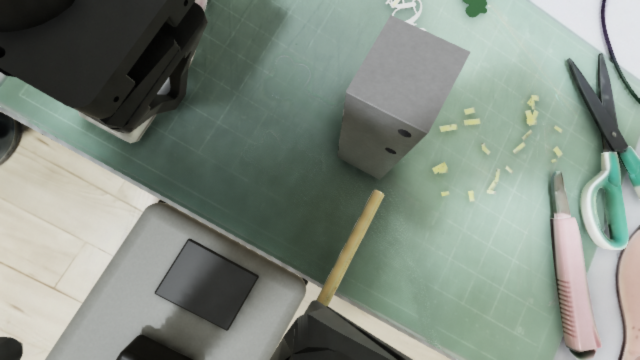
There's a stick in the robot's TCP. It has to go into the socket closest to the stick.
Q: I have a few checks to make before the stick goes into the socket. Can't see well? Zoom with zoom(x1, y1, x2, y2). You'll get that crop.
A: zoom(320, 90, 470, 240)
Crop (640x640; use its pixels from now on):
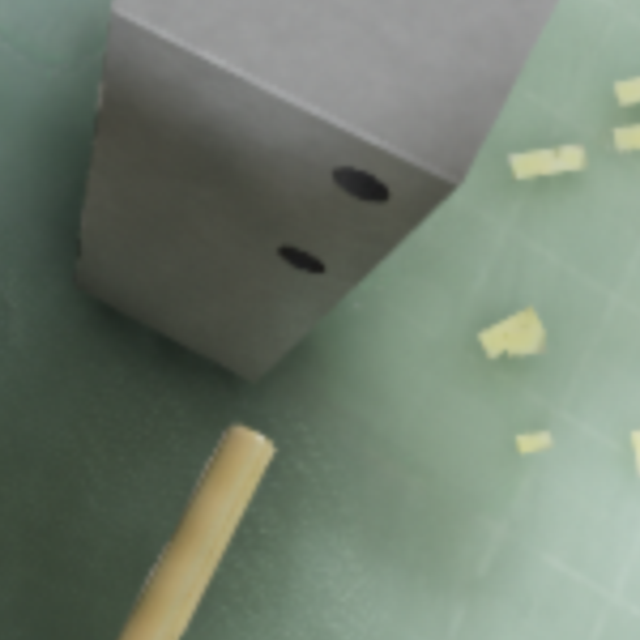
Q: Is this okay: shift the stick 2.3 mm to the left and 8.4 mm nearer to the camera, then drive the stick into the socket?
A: Yes. It's already straight, so go ahead.
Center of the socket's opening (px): [360, 185]
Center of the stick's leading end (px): [252, 435]
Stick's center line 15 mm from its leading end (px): [186, 564]
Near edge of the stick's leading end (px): [255, 430]
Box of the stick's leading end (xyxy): [229, 422, 276, 448]
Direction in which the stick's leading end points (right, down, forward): [0.48, -0.86, 0.17]
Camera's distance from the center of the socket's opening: 12.7 cm
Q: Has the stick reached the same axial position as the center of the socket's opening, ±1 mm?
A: No
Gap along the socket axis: 26.0 mm
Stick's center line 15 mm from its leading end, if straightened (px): [184, 563]
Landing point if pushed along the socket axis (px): [365, 224]
